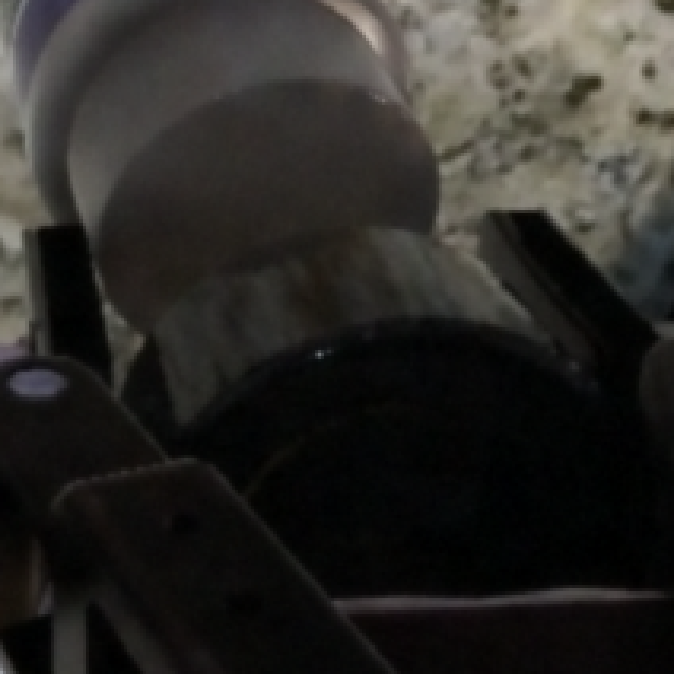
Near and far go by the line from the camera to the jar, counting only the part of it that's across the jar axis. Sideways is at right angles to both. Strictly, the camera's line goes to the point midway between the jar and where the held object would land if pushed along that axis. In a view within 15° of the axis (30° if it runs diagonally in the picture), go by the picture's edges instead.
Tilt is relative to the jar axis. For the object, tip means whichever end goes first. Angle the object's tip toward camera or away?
toward
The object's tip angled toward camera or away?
away
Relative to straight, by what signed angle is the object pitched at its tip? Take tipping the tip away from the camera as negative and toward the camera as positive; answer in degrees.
-17°
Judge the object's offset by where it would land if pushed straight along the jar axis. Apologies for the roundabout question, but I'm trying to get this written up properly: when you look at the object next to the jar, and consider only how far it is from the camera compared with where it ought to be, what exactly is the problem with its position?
It's too far from the camera
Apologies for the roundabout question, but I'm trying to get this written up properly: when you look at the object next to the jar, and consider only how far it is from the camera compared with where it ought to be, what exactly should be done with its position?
Move it closer to the camera
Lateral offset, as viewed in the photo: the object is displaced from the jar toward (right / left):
Left
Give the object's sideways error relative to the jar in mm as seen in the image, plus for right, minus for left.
-2.5 mm
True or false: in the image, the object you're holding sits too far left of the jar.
True
